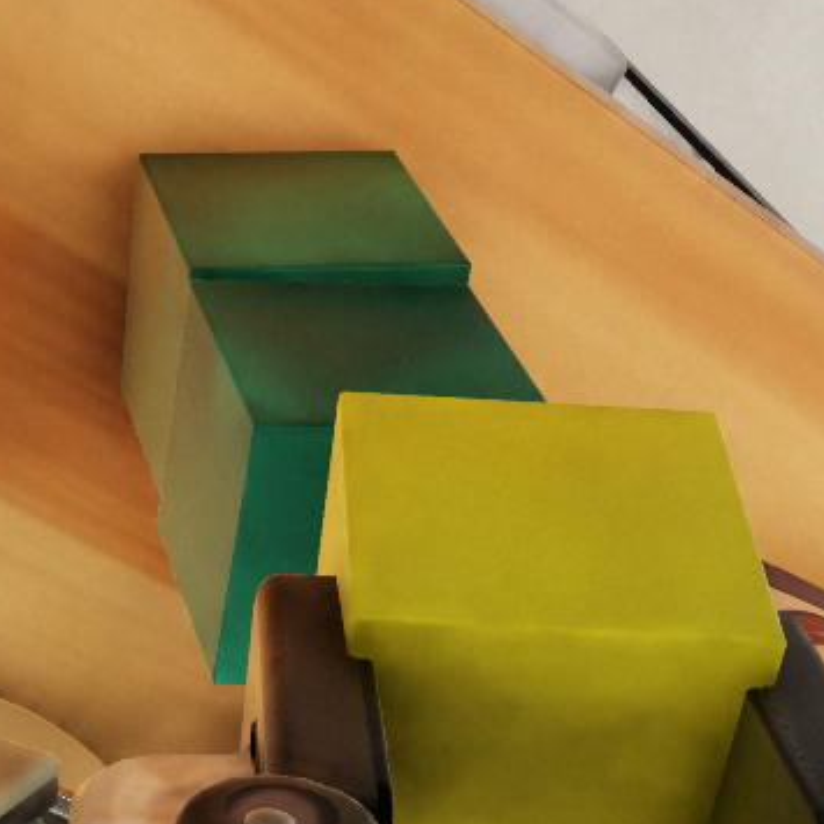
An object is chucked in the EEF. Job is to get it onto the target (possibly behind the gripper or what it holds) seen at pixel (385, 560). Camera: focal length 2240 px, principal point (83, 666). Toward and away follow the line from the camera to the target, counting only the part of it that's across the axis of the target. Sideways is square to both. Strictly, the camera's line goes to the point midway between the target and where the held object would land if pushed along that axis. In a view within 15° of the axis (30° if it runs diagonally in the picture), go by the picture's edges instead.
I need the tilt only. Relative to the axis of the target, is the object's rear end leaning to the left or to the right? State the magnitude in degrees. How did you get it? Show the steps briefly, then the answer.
Leading end at (499, 556)
20 mm back along its center line: (523, 717)
If it were straight, that would be at (583, 704)
The difference has a component of 59.5 px to the left
At about 13.83 px/mm, that's 59.5 / 13.83 = 4.3 mm
Its rear end leans asin(4.3 / 20) = 12° that way, so its leading end points to the right
=> left, 12 degrees

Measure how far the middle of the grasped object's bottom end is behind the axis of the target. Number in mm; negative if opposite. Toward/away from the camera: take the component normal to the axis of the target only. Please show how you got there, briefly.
Leading end at (499, 556), target at (385, 560)
Gap along the axis ≈ 24.8 mm
Pushed straight on, it lands at (413, 406)
Its miss has a component of 123.0 px toward the viewer
Scale that way ≈ 8.87 px/mm
Offset = 123.0 / 8.87 = 13.9 mm
=> -13.9

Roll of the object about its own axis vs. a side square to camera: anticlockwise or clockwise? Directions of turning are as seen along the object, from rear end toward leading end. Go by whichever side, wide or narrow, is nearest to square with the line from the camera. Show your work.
Across its leading end, its midline runs from (320, 546) to (679, 567)
Square to the camera, that would run from (321, 584) to (682, 528)
So it's rolled about 15° clockwise
=> clockwise

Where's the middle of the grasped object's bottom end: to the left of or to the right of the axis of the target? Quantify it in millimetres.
right, 8.7 mm

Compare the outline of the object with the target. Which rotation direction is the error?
Counterclockwise

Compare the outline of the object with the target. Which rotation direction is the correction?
Clockwise

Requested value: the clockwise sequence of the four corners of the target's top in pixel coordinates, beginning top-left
(254, 422), (569, 425), (502, 684), (211, 689)

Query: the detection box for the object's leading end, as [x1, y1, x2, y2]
[302, 389, 718, 707]

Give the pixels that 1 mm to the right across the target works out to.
10.8

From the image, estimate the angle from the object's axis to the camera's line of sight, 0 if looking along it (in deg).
37 degrees

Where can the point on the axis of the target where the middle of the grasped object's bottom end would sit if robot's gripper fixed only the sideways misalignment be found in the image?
(464, 719)

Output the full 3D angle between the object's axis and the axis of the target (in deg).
13 degrees
